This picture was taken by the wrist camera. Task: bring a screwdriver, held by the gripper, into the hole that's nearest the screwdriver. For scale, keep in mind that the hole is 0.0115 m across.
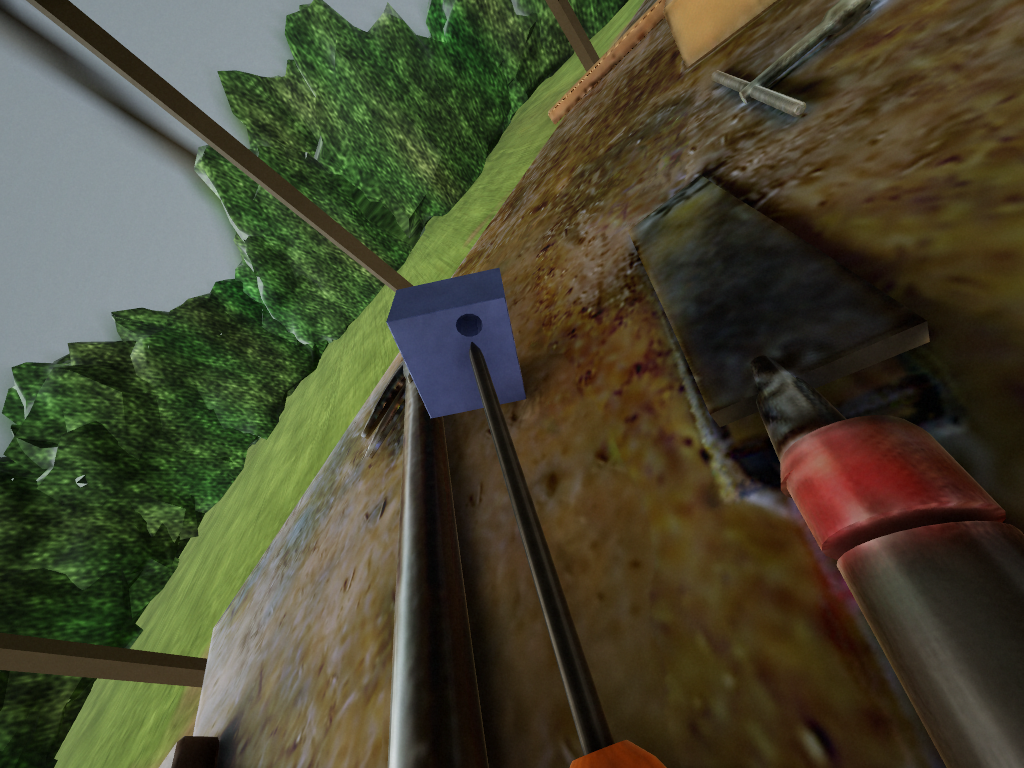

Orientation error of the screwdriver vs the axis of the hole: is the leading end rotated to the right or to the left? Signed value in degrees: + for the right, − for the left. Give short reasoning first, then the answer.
Leading end at [472, 342]
50 mm back along its center line: [498, 429]
If it were straight, that would be at [474, 429]
The difference has a component of 24.2 px to the right
At about 3.16 px/mm, that's 24.2 / 3.16 = 7.7 mm
Its back end leans asin(7.7 / 50) = 9° that way, so its leading end points to the left
Final answer: -9
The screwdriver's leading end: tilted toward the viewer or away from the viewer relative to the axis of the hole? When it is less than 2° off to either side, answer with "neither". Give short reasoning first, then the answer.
Leading end at [472, 342]
50 mm back along its center line: [498, 429]
If it were straight, that would be at [474, 429]
The difference has a component of 2.7 px away from the viewer
At about 2.2 px/mm, that's 2.7 / 2.2 = 1.2 mm
Its back end leans asin(1.2 / 50) = 1° that way, so its leading end points toward the viewer
Final answer: neither
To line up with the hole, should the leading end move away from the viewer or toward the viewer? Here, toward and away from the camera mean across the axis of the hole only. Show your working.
Leading end at [472, 342], hole at [469, 325]
Gap along the axis ≈ 9.2 mm
Pushed straight in, it lands at [471, 331]
Its miss has a component of 5.8 px away from the viewer
Scale that way ≈ 2.0 px/mm
Offset = 5.8 / 2.0 = 2.9 mm
Final answer: toward
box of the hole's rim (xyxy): [455, 313, 482, 336]
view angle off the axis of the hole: 30°
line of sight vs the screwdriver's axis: 35°
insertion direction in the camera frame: [-0.10, -0.63, 0.77]
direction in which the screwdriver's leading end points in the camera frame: [-0.25, -0.64, 0.73]
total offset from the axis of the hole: 3.1 mm
